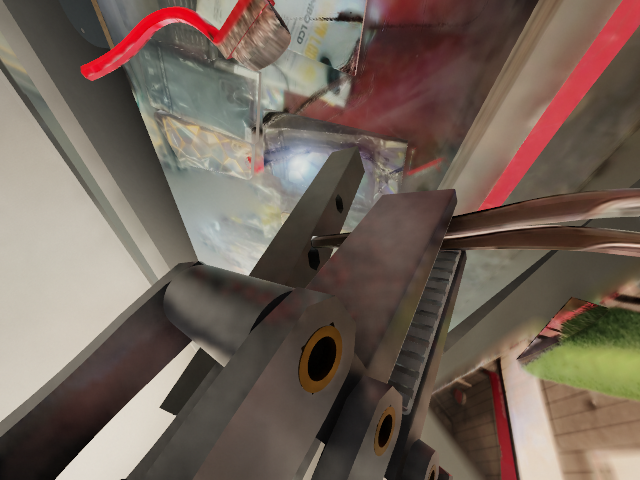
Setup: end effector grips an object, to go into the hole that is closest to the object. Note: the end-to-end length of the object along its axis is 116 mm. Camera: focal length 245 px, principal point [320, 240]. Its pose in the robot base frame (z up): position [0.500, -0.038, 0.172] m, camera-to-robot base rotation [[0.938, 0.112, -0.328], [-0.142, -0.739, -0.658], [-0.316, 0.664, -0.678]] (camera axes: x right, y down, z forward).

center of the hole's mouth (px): [314, 258]
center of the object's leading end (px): [313, 242]
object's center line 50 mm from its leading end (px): [440, 235]
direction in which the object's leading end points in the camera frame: [-0.83, 0.05, 0.55]
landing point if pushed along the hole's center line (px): [310, 242]
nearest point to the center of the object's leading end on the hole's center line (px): [317, 258]
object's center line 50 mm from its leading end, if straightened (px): [441, 233]

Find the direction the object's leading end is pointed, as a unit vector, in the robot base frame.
[-0.96, -0.28, -0.07]

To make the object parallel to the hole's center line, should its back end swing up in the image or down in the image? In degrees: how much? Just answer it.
up, 1°

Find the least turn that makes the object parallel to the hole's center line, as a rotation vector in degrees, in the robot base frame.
[-1, 4, -3]

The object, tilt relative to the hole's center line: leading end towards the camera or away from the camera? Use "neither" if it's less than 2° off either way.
away

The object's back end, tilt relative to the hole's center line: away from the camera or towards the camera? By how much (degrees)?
towards, 5°

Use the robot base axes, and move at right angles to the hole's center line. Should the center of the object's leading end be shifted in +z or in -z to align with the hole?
+z

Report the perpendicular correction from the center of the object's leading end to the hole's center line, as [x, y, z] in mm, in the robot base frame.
[1.6, -6.7, 3.0]

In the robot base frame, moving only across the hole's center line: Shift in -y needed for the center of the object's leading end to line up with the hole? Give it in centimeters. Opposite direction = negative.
0.67
